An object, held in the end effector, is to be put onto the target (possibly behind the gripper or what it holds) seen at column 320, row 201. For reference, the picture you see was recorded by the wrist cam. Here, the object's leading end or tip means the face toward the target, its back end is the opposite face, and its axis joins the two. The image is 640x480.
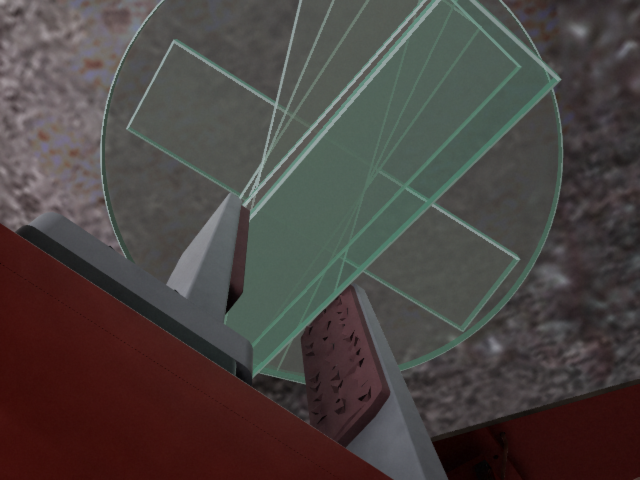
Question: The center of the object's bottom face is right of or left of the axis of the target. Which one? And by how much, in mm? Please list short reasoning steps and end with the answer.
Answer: Leading end at [319, 225], target at [320, 201]
Gap along the axis ≈ 20.7 mm
Pushed straight on, it lands at [321, 202]
Its miss has a component of 1.1 px right
Scale that way ≈ 3.71 px/mm
Offset = 1.1 / 3.71 = 0.3 mm
Answer: 0.3 mm right
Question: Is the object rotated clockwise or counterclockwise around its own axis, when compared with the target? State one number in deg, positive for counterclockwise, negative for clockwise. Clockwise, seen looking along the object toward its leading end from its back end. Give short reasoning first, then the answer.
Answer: Across its leading end, its midline runs from [270, 188] to [366, 260]
Matched to the target, that would run from [271, 187] to [364, 261]
So it's rolled about 2° counterclockwise
Answer: 2
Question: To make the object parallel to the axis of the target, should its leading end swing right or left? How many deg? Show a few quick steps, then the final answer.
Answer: Leading end at [319, 225]
10 mm back along its center line: [314, 246]
If it were straight, that would be at [318, 238]
The difference has a component of 2.9 px left
At about 4.41 px/mm, that's 2.9 / 4.41 = 0.7 mm
Its back end leans asin(0.7 / 10) = 4° that way, so its leading end points right
Answer: 4° left
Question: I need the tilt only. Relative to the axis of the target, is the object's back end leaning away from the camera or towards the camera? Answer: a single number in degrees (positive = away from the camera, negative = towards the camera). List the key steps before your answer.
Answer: If it were straight, the object would be seen about 18° from end-on
It's seen about 29° from end-on
Its back end leans 29 - 18 = 11° away from the camera, so its leading end points towards the camera
Answer: 11
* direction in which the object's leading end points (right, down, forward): [0.10, -0.50, 0.86]
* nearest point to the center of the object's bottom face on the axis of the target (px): [318, 224]
